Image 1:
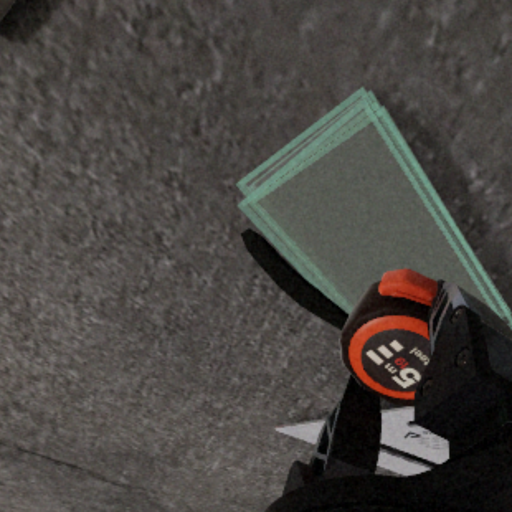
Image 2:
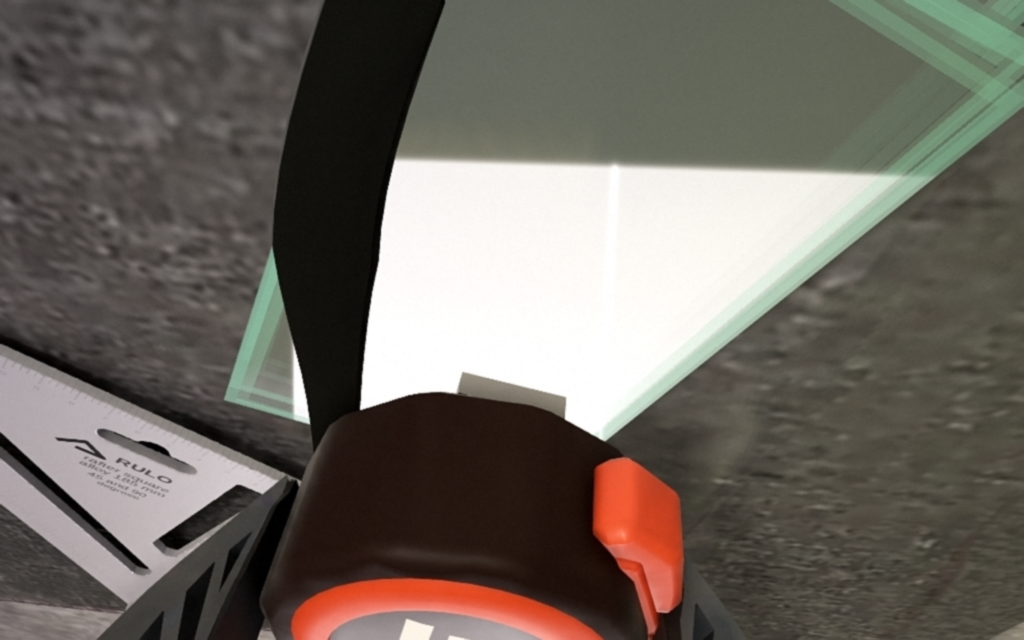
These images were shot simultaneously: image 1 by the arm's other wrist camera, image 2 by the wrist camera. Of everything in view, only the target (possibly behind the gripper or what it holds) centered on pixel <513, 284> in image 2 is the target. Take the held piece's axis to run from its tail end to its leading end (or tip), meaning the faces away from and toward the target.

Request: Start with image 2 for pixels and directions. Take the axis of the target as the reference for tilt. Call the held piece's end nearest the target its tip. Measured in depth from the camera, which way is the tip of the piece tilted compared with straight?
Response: Away from the camera
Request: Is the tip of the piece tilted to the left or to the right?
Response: The tip is tilted to the right.
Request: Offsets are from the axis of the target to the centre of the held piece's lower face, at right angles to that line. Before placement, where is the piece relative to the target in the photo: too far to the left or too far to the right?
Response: It's too far to the left.
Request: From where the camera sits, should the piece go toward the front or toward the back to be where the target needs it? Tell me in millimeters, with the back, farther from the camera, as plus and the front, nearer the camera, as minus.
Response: +6.6 mm
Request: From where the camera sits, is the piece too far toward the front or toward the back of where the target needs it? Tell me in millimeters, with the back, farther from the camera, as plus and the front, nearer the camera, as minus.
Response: -6.6 mm
